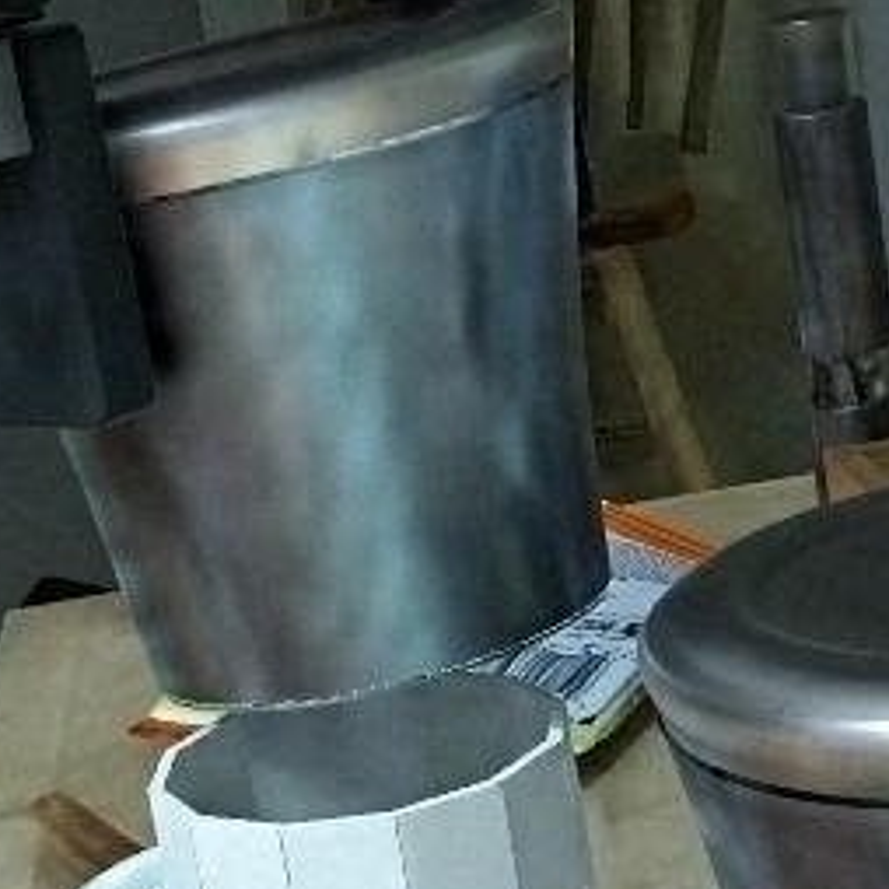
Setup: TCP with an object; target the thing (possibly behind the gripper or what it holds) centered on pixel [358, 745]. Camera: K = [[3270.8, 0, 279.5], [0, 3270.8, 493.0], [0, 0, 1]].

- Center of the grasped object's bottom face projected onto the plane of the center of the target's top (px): [395, 699]
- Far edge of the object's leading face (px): [372, 576]
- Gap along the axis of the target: 7.6 mm
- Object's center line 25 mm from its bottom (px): [327, 399]
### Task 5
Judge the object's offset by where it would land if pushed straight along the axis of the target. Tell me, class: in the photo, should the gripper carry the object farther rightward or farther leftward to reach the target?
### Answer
It should carry it farther leftward.
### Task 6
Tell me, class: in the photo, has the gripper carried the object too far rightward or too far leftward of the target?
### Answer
It has carried it too far rightward.
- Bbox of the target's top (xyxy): [152, 671, 566, 829]
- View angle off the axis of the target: 70°
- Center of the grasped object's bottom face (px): [383, 630]
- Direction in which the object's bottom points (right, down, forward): [0.23, 0.95, 0.20]
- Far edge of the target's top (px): [347, 678]
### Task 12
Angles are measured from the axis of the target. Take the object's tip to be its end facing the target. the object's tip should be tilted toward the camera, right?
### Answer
no
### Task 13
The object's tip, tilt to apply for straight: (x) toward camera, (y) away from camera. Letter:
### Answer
y
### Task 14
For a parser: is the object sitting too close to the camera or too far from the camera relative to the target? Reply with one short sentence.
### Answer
It is too far from the camera.
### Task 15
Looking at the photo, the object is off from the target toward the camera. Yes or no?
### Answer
No
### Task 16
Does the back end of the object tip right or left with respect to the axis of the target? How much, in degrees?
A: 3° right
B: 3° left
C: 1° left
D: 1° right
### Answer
B
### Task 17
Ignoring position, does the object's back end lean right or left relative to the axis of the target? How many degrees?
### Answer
3° left
